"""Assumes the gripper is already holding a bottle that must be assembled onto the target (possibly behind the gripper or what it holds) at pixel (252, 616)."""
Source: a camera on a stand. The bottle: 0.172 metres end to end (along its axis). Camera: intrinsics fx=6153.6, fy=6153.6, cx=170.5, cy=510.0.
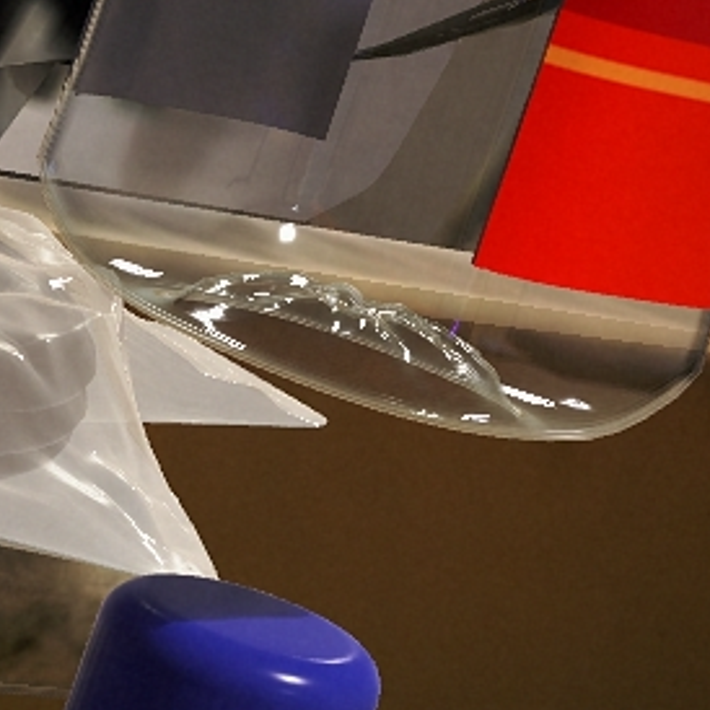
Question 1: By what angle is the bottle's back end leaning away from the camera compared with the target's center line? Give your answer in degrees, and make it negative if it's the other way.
+5

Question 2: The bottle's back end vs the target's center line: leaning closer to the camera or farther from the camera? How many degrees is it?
5° farther

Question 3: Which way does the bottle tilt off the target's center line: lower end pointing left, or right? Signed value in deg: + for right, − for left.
-1

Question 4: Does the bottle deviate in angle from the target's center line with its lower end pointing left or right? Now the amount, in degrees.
1° left

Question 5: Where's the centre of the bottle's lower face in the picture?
(337, 364)

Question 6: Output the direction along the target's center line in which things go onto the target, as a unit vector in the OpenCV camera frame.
[-0.29, 0.92, 0.24]

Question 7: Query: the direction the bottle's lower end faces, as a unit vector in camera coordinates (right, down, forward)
[-0.32, 0.93, 0.17]

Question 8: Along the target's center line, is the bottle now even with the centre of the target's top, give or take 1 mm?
no

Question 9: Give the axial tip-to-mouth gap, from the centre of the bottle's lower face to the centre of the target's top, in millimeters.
28.1

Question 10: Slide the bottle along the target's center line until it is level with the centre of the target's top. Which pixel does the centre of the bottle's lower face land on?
(256, 615)
